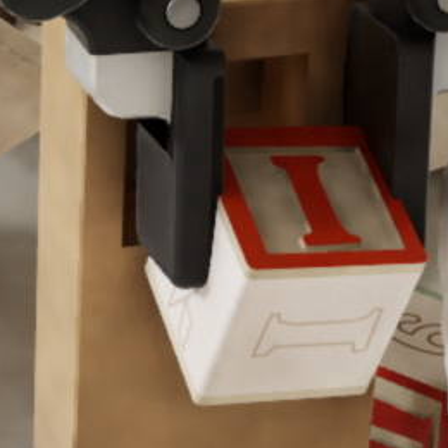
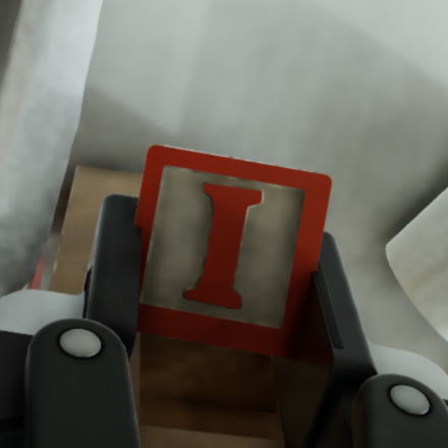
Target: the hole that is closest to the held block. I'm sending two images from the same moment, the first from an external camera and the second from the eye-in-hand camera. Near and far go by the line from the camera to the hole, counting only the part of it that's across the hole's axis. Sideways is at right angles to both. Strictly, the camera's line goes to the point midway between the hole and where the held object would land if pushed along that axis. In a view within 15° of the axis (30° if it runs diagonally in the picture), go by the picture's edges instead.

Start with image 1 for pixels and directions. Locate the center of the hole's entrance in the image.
(215, 150)
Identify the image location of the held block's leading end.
(253, 195)
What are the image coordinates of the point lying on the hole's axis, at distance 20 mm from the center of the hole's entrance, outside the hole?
(261, 208)
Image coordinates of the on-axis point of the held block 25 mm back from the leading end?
(302, 313)
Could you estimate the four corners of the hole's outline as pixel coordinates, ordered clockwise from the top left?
(128, 70), (309, 52), (295, 224), (121, 247)
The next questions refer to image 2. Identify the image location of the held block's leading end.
(206, 323)
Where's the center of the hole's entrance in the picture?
(226, 376)
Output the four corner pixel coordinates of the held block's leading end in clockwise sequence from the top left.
(130, 293), (279, 319), (300, 360), (115, 328)
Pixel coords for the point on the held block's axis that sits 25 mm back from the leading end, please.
(231, 183)
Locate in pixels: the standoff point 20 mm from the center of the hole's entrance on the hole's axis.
(248, 273)
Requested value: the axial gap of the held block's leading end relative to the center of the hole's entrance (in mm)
6.6 mm
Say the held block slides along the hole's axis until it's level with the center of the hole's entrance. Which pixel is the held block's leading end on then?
(199, 355)
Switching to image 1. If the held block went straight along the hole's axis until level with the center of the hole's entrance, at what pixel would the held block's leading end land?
(238, 177)
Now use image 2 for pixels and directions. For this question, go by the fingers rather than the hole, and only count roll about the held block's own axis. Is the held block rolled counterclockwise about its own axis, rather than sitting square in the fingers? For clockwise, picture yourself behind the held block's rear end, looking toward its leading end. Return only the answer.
No
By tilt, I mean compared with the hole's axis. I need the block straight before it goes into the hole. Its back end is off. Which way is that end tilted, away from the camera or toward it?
Away from the camera.
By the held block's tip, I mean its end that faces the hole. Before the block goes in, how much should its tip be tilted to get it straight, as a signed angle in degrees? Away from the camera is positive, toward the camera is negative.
+18°
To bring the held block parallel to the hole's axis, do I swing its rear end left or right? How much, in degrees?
Right, 2°
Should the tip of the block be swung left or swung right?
It should be swung left.
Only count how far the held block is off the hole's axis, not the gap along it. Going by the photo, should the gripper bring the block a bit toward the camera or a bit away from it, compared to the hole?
A bit toward the camera, 4.4 mm.
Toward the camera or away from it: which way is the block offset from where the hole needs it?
Away
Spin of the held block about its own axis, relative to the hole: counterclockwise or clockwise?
Clockwise
